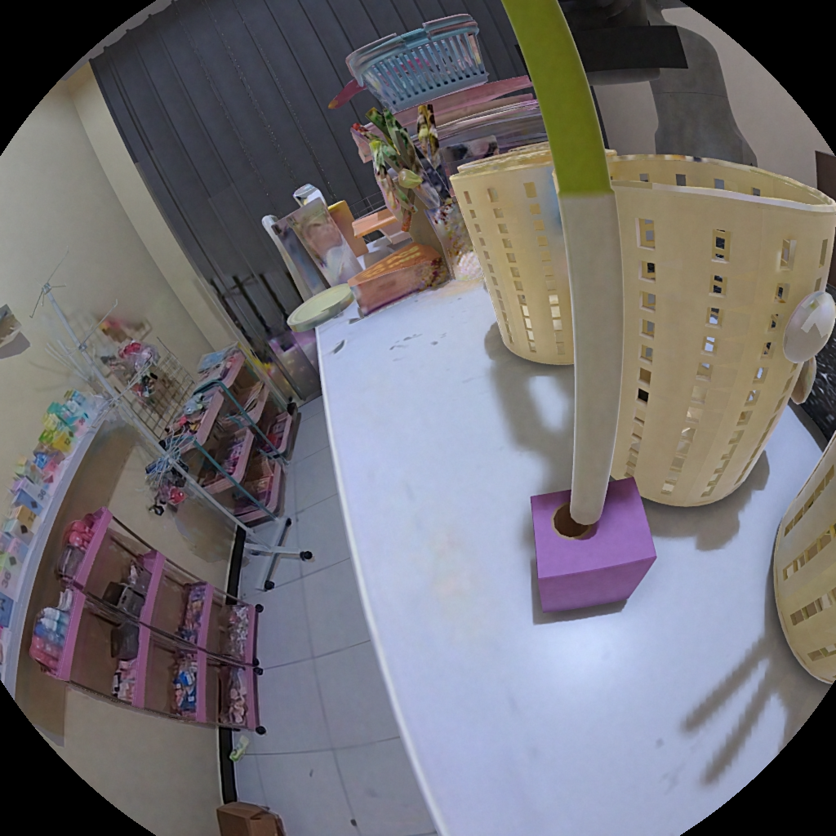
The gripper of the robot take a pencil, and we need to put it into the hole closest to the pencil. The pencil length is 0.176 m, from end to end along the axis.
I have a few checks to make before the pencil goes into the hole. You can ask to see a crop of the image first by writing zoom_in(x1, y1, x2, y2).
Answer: zoom_in(510, 430, 660, 580)
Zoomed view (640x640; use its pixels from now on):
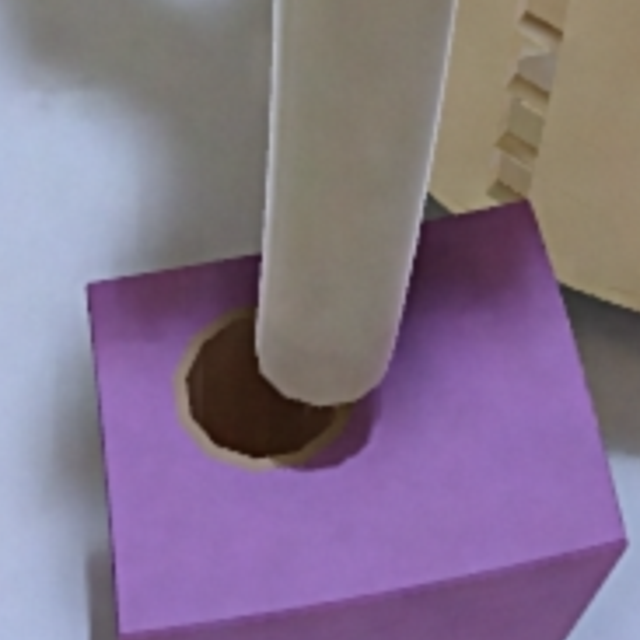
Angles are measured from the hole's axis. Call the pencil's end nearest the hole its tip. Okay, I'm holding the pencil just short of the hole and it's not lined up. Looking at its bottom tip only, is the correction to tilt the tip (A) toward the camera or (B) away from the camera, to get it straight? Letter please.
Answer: B
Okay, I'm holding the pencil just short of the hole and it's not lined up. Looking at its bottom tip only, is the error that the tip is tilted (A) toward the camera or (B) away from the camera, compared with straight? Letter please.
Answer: A
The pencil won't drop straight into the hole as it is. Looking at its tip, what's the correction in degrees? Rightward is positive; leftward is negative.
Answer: +3°
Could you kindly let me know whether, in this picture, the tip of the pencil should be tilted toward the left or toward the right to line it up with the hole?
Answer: The tip should be tilted toward the right.
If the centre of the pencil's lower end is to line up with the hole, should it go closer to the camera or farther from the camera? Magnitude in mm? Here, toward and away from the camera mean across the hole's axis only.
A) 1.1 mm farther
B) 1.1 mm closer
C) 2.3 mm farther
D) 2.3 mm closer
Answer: A
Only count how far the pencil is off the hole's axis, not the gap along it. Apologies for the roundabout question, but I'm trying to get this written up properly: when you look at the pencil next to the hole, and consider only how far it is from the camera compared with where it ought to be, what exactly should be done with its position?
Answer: Move it farther from the camera
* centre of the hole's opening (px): (265, 384)
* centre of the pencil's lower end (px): (321, 365)
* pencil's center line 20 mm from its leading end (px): (358, 84)
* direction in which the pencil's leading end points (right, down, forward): [0.26, 0.79, 0.55]
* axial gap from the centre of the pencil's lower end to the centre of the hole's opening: 4.6 mm
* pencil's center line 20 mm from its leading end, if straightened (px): (338, 141)
